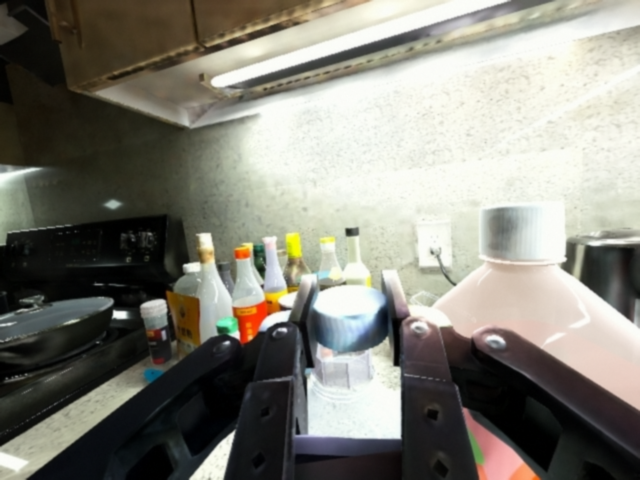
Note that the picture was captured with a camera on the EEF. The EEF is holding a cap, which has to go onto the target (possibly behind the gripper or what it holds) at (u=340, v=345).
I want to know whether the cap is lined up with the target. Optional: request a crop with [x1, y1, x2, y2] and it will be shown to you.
[280, 240, 430, 390]
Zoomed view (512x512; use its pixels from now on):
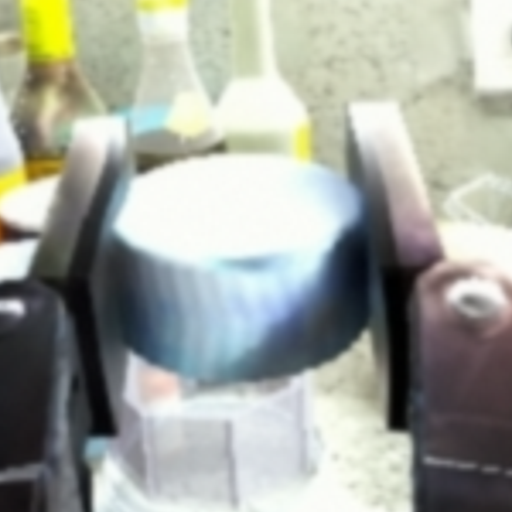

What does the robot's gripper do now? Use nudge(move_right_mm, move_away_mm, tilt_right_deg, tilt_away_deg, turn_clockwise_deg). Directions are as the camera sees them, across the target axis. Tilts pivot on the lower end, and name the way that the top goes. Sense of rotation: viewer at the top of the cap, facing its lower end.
nudge(-4.8, -0.3, 0, 5, 0)
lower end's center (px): (239,304)
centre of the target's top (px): (206,360)
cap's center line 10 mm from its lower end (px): (233,231)
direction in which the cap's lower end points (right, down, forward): [0.09, 0.98, 0.19]
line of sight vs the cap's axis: 59°
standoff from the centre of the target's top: 6.9 mm
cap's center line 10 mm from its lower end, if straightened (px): (232,229)
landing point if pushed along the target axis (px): (243,356)
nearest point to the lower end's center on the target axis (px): (201,308)
